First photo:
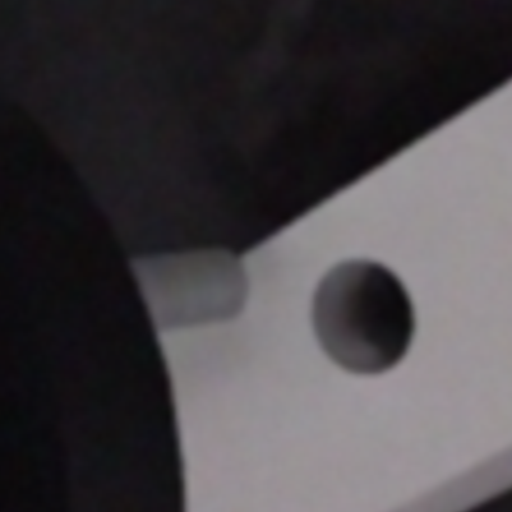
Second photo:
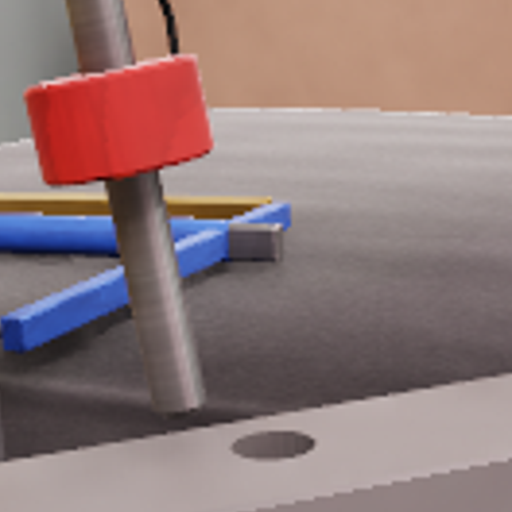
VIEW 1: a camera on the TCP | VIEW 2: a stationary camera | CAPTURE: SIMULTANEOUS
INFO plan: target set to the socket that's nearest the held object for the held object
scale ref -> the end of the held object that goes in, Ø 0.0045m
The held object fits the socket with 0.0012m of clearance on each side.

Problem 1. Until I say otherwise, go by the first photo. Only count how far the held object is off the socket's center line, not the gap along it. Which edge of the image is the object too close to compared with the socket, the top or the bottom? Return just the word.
top

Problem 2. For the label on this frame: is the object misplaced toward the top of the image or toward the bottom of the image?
Top

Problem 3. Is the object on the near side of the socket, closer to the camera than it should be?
No

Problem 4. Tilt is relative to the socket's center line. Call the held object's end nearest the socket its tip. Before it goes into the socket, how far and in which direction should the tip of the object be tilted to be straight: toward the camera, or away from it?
7° away from the camera

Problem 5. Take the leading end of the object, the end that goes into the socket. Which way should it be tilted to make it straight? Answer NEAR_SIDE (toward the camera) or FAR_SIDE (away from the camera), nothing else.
FAR_SIDE
